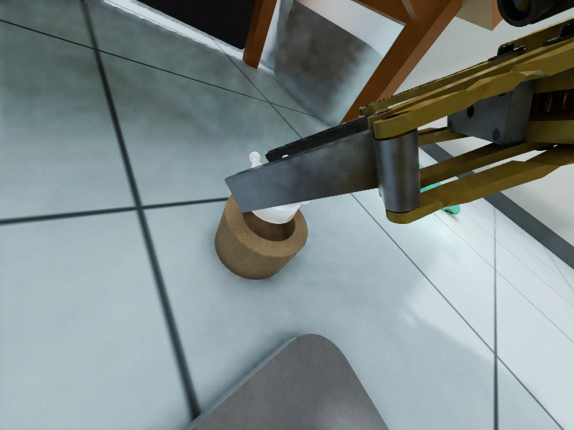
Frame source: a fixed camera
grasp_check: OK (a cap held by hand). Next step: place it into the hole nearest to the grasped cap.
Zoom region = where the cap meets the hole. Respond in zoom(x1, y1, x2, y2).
zoom(210, 130, 340, 260)
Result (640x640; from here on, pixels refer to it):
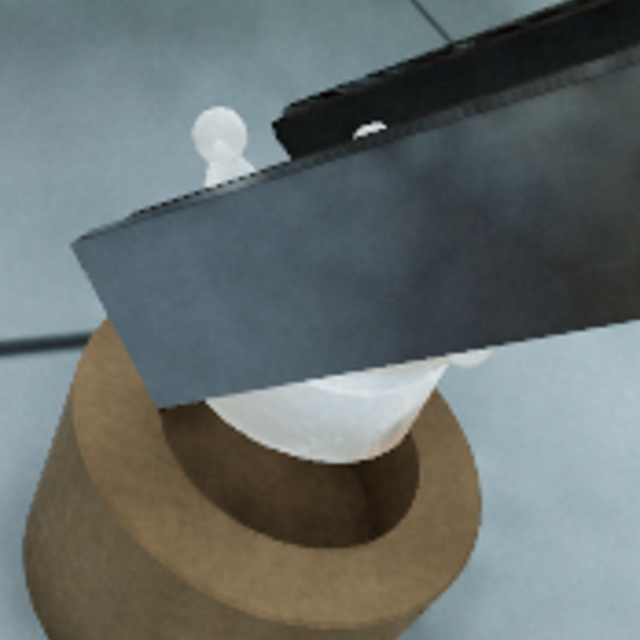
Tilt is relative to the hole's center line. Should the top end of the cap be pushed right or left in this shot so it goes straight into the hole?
Right.
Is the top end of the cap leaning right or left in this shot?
Left.
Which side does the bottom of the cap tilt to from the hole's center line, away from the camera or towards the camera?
towards
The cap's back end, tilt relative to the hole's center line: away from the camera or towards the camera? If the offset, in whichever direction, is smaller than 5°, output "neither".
neither
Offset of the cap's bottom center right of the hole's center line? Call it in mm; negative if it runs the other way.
-4
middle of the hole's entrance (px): [296, 429]
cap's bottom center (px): [300, 371]
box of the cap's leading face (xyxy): [179, 292, 412, 462]
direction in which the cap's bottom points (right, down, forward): [-0.39, 0.69, 0.61]
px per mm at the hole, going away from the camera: 4.3
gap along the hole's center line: 9 mm
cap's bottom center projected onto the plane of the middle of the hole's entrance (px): [278, 408]
